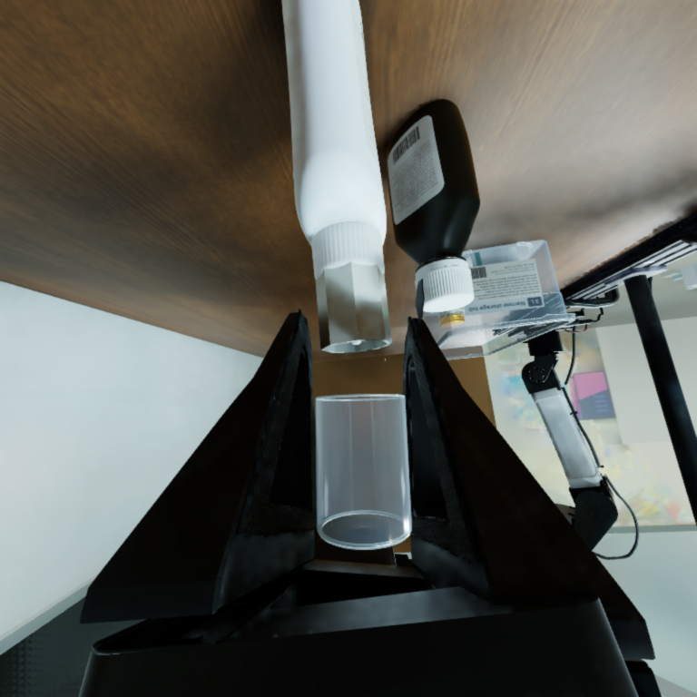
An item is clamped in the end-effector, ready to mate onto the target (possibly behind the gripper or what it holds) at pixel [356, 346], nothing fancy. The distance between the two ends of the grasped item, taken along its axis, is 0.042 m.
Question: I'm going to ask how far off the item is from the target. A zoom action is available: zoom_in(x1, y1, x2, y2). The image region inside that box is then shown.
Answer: zoom_in(230, 330, 510, 610)
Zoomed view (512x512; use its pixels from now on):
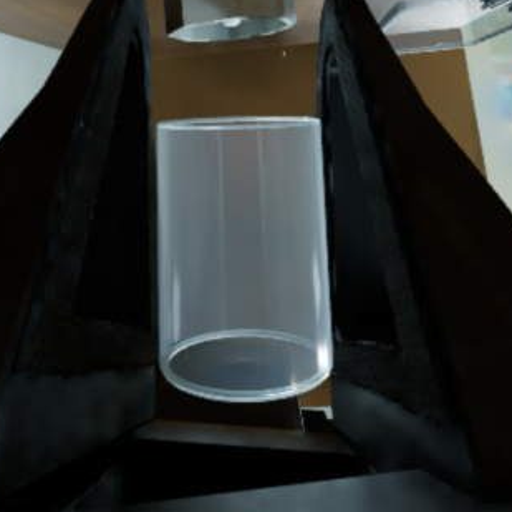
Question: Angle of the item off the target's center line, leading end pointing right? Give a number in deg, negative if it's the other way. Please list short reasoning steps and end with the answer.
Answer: Leading end at [237, 121]
30 mm back along its center line: [243, 291]
If it were straight, that would be at [253, 288]
The difference has a component of 10.7 px left
At about 5.54 px/mm, that's 10.7 / 5.54 = 1.9 mm
Its rear end leans asin(1.9 / 30) = 4° that way, so its leading end points right
=> 4
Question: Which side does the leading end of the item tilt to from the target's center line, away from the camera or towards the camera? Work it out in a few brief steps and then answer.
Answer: If it were straight, the item would be seen about 90° from end-on
It's seen about 87° from end-on
Its rear end leans 90 - 87 = 3° towards the camera, so its leading end points away from the camera
=> away
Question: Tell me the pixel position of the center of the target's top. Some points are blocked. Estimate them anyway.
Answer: [232, 30]
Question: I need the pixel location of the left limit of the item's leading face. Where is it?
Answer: [157, 123]
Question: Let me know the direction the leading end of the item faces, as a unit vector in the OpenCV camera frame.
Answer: [-0.02, -0.98, 0.22]
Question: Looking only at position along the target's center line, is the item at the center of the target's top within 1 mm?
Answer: no
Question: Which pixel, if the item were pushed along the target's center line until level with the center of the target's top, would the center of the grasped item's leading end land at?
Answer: [229, 30]
